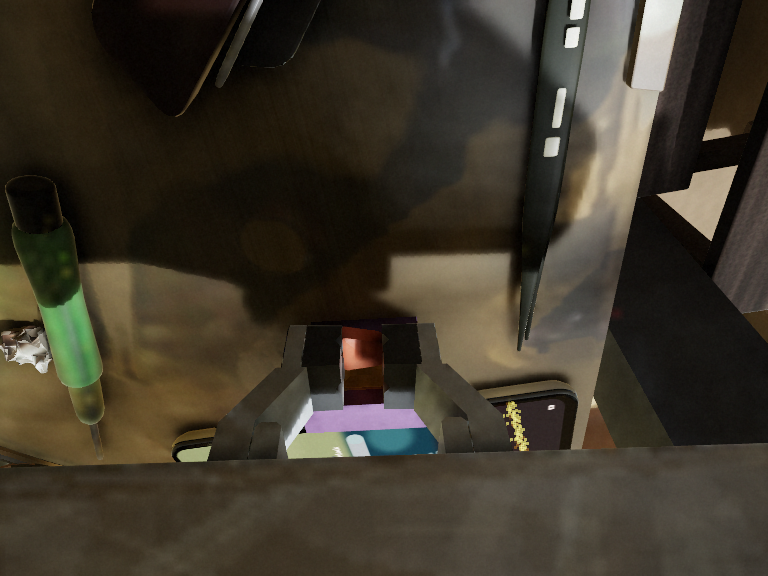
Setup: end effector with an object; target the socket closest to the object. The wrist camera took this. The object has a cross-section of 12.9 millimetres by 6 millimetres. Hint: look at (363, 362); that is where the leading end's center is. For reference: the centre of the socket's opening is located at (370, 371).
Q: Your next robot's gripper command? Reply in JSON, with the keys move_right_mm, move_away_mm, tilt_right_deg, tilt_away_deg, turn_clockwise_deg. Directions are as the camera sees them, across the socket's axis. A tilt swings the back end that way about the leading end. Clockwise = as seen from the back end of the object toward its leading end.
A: {"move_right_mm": 1.8, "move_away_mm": -1.9, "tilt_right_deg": 1, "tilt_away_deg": -1, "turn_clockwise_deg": 7}

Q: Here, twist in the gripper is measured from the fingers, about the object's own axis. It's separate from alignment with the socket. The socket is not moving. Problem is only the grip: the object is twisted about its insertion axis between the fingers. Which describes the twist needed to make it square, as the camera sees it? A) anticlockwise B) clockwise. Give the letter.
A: B
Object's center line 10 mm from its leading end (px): (360, 339)
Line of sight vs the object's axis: 41°
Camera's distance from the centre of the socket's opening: 14.2 cm
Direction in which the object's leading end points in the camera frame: [0.06, 0.75, 0.65]
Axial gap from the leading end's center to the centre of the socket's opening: 2 mm
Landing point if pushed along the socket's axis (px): (364, 367)
